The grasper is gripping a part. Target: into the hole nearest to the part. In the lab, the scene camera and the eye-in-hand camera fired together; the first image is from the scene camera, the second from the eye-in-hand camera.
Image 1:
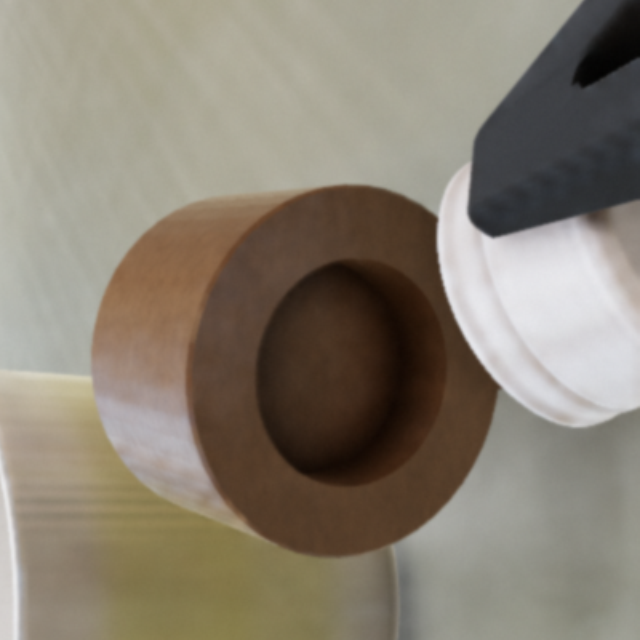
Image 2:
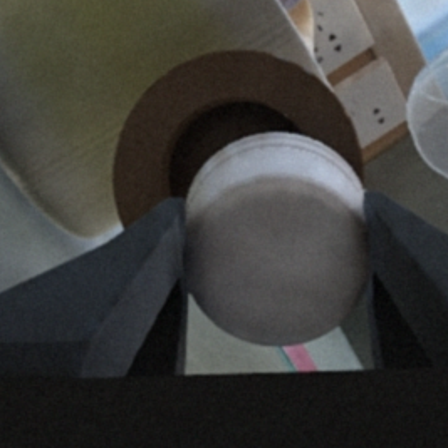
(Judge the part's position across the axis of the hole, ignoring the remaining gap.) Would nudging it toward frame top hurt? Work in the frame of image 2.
No

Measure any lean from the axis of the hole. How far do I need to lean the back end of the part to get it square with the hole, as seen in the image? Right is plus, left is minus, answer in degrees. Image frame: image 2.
-4°

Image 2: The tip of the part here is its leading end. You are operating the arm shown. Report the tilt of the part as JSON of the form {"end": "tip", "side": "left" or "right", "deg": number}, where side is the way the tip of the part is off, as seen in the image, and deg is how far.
{"end": "tip", "side": "left", "deg": 4}

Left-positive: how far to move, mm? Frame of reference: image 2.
10.6 mm

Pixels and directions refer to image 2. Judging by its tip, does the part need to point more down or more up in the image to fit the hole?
down

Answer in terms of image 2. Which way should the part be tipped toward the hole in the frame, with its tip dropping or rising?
dropping

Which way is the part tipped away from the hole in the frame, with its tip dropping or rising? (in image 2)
rising
